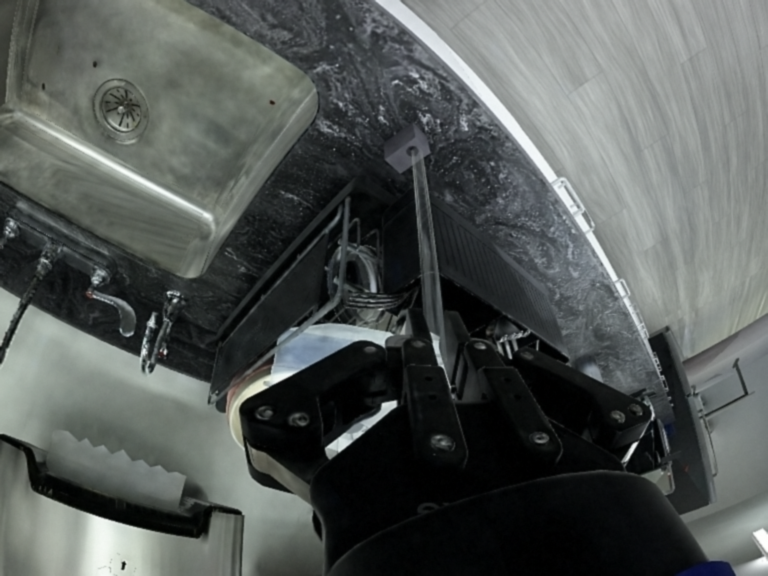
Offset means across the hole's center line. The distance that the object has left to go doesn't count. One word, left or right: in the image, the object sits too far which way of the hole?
right
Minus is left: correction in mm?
-4 mm
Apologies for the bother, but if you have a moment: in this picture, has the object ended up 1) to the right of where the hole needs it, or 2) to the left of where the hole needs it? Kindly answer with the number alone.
1
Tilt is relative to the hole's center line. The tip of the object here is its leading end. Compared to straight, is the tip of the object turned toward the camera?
No
